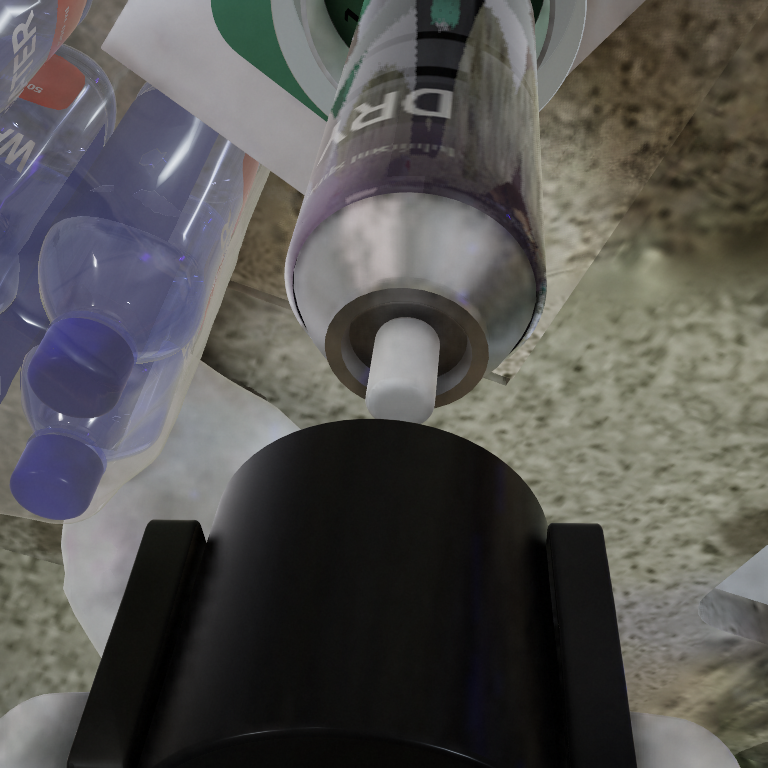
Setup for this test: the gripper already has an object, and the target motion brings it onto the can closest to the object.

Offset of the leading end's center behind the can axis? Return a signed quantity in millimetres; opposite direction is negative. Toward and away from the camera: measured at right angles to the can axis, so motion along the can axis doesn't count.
5
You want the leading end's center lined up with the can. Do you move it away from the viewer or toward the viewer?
toward
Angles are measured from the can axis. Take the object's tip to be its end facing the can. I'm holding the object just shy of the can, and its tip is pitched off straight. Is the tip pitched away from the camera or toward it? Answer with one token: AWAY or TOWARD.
AWAY
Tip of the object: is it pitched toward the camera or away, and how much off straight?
Away, 7°
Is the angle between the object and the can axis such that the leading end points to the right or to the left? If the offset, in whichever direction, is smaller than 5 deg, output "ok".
ok
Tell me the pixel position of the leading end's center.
(381, 546)
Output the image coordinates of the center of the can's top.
(398, 408)
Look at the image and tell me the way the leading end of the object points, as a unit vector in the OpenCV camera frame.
[0.07, -0.60, 0.80]
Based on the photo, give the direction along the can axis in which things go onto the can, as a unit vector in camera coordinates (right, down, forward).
[0.10, -0.69, 0.71]
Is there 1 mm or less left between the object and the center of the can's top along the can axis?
no
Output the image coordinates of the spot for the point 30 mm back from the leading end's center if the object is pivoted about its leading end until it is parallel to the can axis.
(356, 736)
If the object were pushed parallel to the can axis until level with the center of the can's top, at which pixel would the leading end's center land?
(396, 427)
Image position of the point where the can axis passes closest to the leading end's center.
(383, 527)
